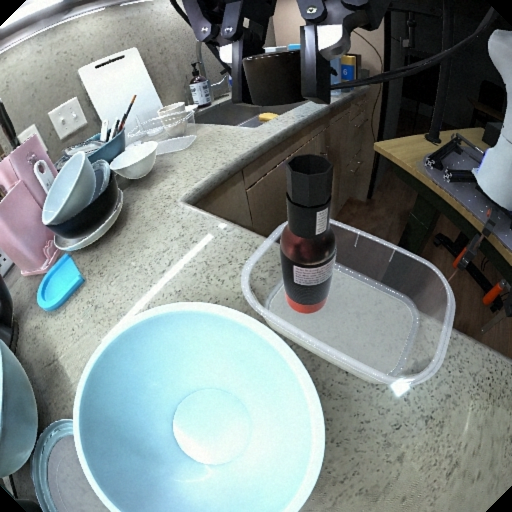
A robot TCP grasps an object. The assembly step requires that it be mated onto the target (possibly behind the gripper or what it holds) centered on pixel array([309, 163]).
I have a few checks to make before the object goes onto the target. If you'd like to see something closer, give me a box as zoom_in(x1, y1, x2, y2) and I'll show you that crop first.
zoom_in(200, 10, 390, 200)
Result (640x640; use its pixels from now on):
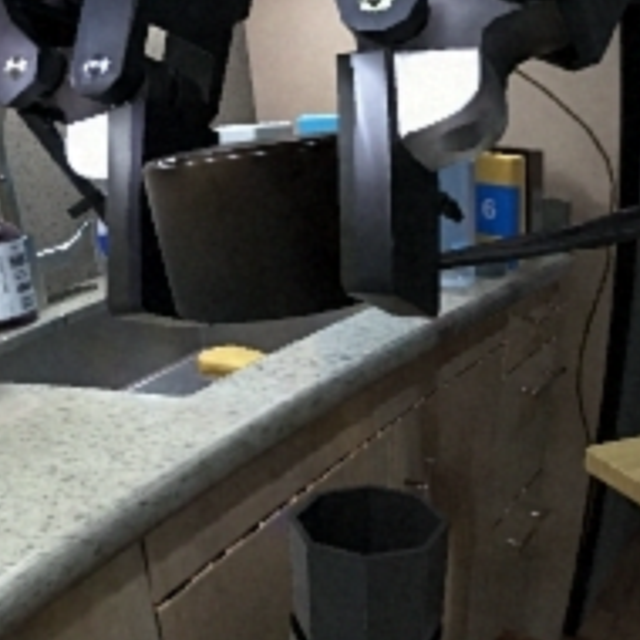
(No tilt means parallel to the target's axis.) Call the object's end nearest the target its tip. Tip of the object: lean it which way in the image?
Left
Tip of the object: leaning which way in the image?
Right
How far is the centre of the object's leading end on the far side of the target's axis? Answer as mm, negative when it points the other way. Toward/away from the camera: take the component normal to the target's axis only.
2.1
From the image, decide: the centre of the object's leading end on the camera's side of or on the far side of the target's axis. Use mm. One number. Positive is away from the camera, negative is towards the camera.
2.1
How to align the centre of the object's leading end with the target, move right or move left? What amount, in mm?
12.0 mm right
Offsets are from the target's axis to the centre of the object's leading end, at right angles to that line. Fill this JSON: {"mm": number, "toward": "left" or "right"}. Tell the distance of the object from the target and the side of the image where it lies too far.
{"mm": 12.0, "toward": "left"}
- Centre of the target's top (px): (368, 518)
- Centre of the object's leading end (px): (285, 294)
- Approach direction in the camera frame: [0.13, 0.63, 0.76]
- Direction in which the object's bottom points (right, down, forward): [0.22, 0.63, 0.75]
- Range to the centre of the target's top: 14.6 cm
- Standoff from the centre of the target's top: 40.9 mm
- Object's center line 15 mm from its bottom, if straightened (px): (276, 205)
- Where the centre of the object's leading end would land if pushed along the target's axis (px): (301, 513)
